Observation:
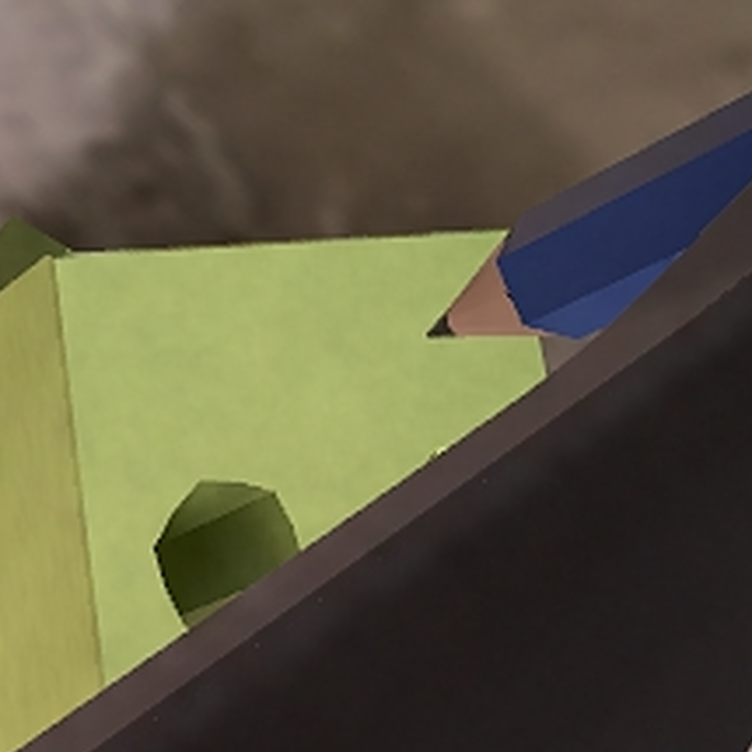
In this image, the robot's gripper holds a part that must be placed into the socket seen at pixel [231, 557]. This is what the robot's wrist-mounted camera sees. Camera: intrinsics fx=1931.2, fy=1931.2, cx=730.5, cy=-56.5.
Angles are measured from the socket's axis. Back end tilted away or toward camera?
away

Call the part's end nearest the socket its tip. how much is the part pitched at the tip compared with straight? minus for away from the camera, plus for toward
+6°

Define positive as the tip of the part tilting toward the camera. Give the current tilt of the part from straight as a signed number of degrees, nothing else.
6

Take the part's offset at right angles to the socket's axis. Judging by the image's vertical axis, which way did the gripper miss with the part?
Up

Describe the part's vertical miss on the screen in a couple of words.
Too far up
